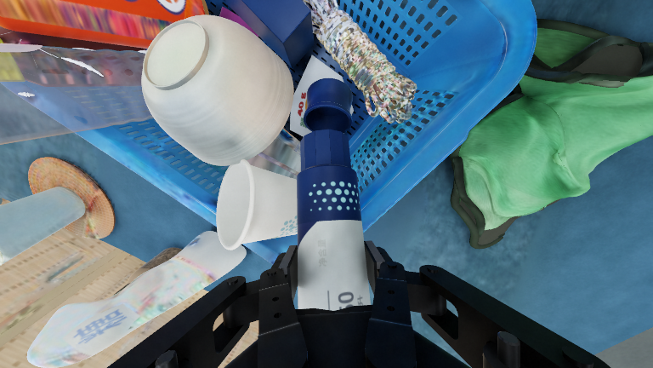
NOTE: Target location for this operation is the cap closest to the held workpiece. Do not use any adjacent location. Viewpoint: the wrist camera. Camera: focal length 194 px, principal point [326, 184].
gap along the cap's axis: 31.1 mm
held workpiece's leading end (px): [324, 142]
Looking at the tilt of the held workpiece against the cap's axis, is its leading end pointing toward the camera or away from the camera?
toward
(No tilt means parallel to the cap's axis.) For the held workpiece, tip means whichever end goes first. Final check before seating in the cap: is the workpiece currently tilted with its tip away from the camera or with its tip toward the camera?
It is tilted with its tip 3° toward the camera.
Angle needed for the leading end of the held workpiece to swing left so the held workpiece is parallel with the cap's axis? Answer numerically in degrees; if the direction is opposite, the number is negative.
-7
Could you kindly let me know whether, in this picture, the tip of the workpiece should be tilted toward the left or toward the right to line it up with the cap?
The tip should be tilted toward the right.
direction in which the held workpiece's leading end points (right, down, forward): [-0.06, -0.96, 0.29]
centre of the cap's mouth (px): [327, 122]
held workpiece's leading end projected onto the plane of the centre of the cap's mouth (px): [327, 113]
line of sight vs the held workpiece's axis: 61 deg
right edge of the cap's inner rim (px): [349, 124]
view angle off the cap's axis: 53 deg
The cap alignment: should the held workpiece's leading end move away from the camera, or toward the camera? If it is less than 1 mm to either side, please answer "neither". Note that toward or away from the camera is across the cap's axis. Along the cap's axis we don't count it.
away
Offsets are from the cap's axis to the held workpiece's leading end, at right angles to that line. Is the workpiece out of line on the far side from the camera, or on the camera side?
On the camera side, 13.7 mm.
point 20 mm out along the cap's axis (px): [326, 140]
